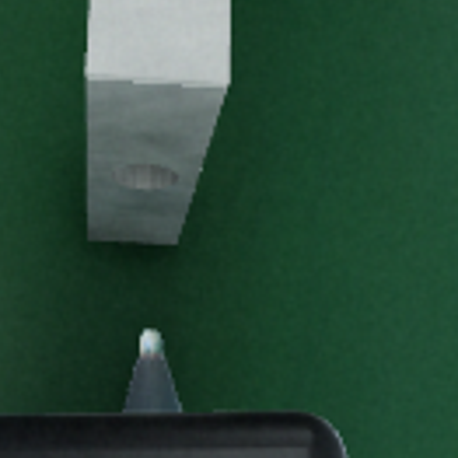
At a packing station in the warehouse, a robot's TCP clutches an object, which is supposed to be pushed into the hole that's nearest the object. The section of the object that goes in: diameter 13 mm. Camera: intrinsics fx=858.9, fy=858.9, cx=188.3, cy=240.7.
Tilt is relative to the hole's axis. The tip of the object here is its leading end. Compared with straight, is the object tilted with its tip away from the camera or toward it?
It's tilted with its tip toward the camera.
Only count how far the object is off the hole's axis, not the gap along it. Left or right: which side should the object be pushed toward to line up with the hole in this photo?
left
